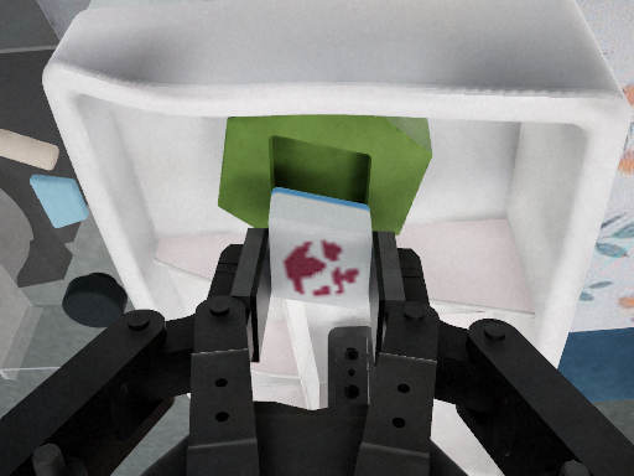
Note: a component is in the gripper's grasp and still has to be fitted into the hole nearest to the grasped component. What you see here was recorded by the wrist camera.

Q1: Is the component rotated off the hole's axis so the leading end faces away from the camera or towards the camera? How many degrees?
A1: Away, 9 degrees

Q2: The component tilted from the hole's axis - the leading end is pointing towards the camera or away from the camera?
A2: Away

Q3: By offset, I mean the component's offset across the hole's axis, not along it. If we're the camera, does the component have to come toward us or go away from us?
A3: toward us

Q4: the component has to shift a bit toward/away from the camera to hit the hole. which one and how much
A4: toward, 10 mm

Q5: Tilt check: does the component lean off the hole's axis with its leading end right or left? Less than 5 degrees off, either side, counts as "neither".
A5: neither
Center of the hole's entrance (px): (320, 183)
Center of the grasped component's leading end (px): (320, 231)
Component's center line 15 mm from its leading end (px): (320, 261)
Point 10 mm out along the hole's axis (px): (319, 204)
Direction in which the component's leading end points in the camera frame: [0.00, -0.62, 0.79]
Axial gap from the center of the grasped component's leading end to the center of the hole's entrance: 12 mm
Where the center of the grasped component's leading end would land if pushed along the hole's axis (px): (321, 205)
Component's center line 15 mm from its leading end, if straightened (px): (319, 266)
